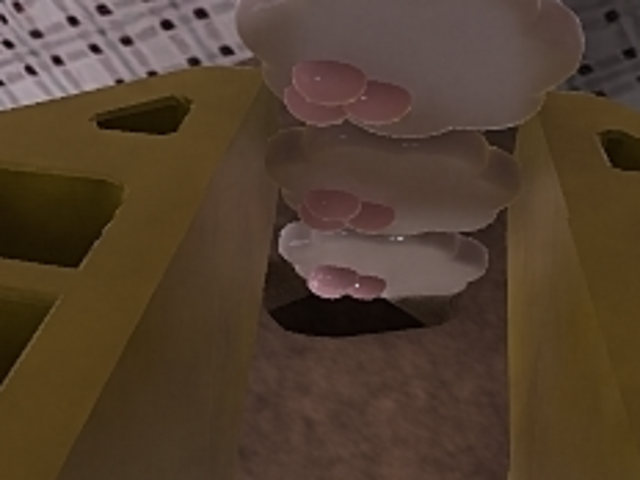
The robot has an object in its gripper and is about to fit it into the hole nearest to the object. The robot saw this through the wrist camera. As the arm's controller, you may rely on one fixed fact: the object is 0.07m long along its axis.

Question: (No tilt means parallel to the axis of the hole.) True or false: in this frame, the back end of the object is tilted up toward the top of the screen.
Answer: True

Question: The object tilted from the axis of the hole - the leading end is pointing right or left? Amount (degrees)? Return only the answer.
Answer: 0.9° right

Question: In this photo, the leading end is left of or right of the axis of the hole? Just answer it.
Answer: right
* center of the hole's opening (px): [356, 290]
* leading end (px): [379, 286]
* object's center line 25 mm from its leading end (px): [389, 209]
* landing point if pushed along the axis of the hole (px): [378, 291]
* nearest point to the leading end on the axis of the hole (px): [357, 285]
